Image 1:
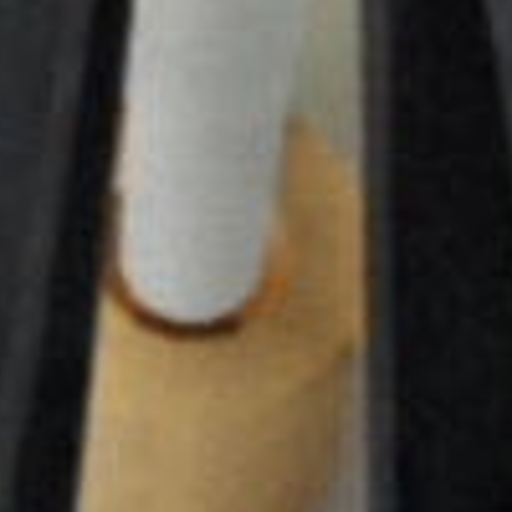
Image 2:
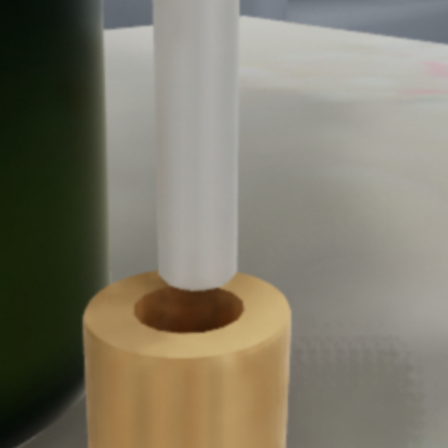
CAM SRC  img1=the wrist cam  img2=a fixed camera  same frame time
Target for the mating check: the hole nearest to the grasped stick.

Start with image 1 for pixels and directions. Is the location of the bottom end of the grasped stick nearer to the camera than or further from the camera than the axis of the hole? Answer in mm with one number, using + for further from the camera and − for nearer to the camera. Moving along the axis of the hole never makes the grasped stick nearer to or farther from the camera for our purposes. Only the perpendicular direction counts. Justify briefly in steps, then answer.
Image 1: bottom at (190, 260), hole at (192, 248)
Image 2: bottom at (197, 276), hole at (189, 307)
Let g be the gap along the axis, d the offset away from image 1's camera, and s the offset to the right in image 1
s ≈ 0.0 mm
In image 1 it looks -0.7 mm out along the axis: 0.37 g + 0.93 d = -0.7
In image 2 it looks 3.1 mm out along the axis: 0.9 g - 0.4 d + 0.2 s = 3.1
Solving: g = 2.6 mm, d = -1.8 mm
Final answer: -1.8
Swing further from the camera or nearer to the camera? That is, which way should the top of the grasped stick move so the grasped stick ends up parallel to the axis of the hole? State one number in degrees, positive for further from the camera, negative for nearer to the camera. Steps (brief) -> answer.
If it were straight, the grasped stick would be seen about 22° from end-on
It's seen about 22° from end-on
Its top leans 22 - 22 = 0°
Final answer: 0
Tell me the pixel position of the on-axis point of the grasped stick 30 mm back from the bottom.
(214, 33)
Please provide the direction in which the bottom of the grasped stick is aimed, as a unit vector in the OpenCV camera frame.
[-0.03, 0.44, 0.90]
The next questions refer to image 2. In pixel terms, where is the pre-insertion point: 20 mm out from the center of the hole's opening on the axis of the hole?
(189, 115)
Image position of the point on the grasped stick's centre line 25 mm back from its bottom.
(196, 31)
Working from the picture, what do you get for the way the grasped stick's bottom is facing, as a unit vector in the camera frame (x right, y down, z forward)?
[-0.05, 0.95, 0.31]
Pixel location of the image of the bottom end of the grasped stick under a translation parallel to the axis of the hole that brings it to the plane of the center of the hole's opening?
(197, 300)
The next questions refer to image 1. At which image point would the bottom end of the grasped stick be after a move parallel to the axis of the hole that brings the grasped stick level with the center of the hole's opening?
(189, 278)
